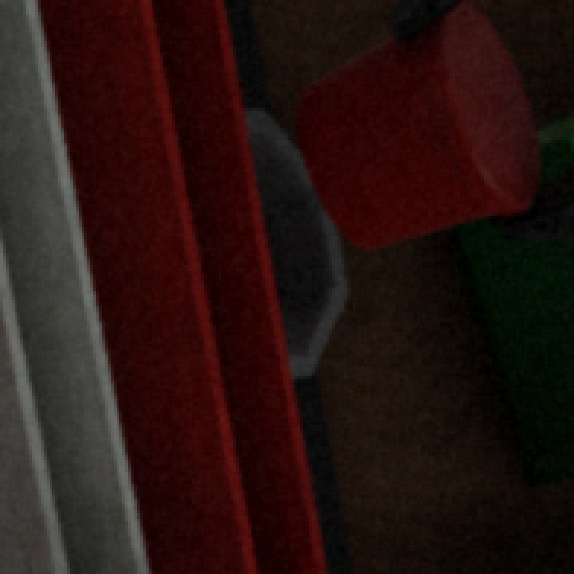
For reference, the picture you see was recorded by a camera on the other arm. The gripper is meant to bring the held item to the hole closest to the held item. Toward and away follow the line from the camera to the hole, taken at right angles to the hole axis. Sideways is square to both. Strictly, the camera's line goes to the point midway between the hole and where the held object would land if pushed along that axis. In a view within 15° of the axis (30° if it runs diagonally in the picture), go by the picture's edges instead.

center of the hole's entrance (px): (252, 246)
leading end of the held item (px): (341, 168)
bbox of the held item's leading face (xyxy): [295, 85, 385, 250]
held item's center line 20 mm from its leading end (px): (429, 129)
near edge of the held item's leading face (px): (307, 174)
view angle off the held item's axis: 66 degrees
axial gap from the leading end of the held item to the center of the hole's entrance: 37.7 mm
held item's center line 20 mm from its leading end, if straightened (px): (417, 145)
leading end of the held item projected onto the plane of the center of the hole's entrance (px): (209, 207)
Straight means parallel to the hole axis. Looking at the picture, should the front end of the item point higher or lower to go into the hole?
higher
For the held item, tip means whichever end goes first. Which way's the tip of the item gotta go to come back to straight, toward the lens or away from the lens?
Away
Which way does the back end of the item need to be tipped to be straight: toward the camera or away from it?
The back end needs to be tipped toward the camera.
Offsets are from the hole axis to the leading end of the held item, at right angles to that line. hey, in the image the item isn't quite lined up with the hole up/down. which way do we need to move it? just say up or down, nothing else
down
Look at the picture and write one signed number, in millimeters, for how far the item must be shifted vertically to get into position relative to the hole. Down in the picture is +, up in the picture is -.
+9.5 mm
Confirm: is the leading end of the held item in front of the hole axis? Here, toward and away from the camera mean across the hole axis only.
yes
